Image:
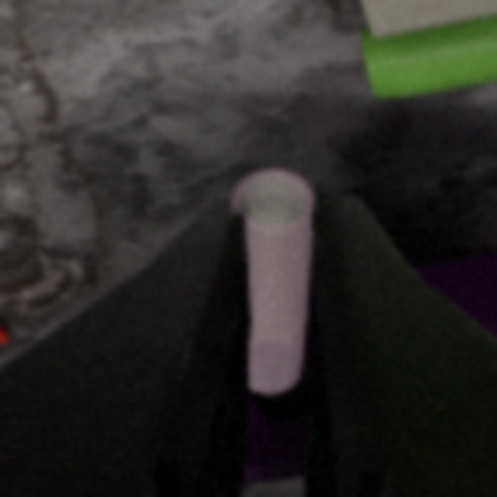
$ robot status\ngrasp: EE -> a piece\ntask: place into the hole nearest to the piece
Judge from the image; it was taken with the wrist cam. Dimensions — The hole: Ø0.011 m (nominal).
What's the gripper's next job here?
Swing the piece's back end 18° down in the image, pivoting on its leading end. Shift the piece 0.002 m right and 0.002 m down in the image. Then push it straight in.
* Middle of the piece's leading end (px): [269, 366]
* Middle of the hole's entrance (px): [283, 390]
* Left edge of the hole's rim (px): [249, 391]
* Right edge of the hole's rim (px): [316, 389]
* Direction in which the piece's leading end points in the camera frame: [0.06, 0.68, 0.73]
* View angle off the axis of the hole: 11°
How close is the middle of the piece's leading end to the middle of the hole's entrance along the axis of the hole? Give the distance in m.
Hard to tell from nearly end-on: roughly 0.001 to 0.018 m. A side view would help.
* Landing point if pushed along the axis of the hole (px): [268, 377]
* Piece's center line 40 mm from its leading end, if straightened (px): [273, 293]
